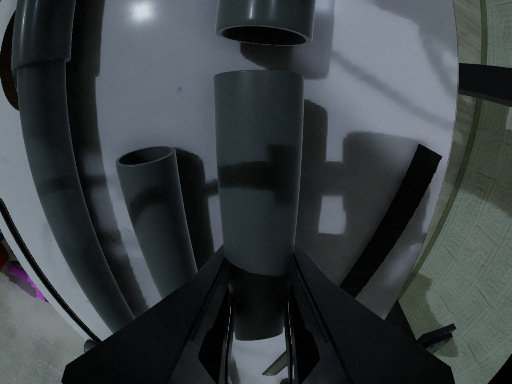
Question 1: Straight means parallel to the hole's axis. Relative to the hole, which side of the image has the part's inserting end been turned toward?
Left

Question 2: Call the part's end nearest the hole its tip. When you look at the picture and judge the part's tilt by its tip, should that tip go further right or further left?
The tip should go further right.

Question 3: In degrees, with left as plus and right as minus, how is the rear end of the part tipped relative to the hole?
-5°

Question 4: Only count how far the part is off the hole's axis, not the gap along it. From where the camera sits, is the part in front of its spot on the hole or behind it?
in front

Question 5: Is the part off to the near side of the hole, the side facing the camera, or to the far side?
near

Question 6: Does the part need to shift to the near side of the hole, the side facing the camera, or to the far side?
far

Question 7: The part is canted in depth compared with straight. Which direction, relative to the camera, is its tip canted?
Away from the camera

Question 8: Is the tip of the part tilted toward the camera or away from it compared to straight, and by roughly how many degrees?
Away from the camera, 4°

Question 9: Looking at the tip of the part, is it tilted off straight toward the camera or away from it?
Away
